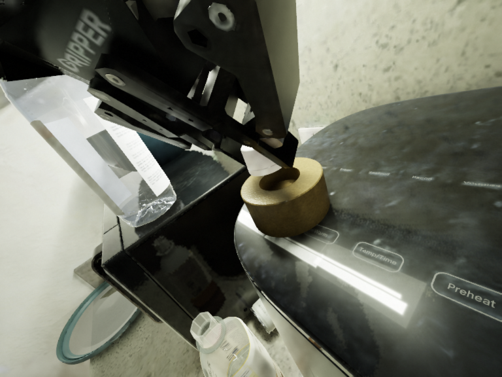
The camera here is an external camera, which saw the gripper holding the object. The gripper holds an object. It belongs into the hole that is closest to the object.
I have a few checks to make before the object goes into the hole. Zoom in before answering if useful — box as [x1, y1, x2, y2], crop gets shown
[220, 120, 330, 230]
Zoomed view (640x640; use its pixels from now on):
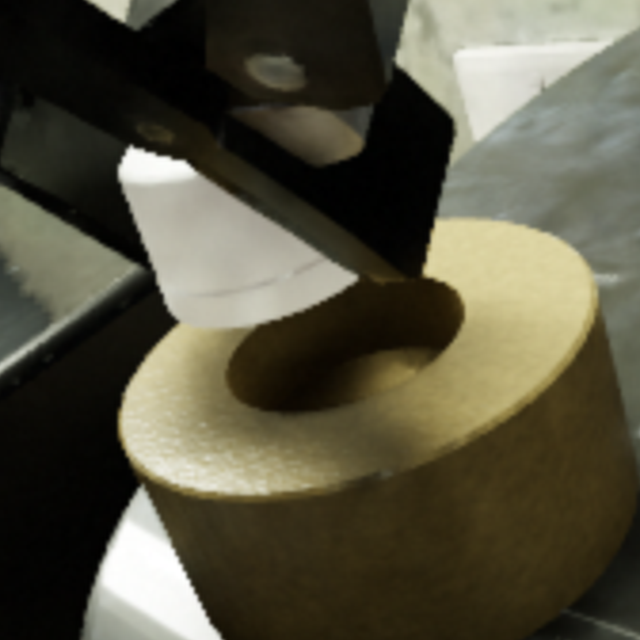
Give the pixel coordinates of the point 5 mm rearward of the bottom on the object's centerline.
[264, 233]
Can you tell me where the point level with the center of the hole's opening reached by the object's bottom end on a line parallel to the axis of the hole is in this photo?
[300, 330]
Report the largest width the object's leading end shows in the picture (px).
232 px
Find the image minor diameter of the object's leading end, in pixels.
90 px
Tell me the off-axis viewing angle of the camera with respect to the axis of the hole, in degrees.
61.9°
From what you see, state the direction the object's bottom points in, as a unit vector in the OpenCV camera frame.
[0.35, 0.82, 0.46]
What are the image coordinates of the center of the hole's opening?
[341, 339]
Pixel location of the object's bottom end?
[276, 268]
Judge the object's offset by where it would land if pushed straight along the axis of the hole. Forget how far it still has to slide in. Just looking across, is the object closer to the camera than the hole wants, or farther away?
farther away
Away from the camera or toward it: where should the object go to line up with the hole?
Toward it
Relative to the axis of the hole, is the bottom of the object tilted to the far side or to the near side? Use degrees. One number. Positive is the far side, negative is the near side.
-0.9
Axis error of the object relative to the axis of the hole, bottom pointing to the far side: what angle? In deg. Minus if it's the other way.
-0.9
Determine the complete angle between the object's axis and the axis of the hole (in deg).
1.3°
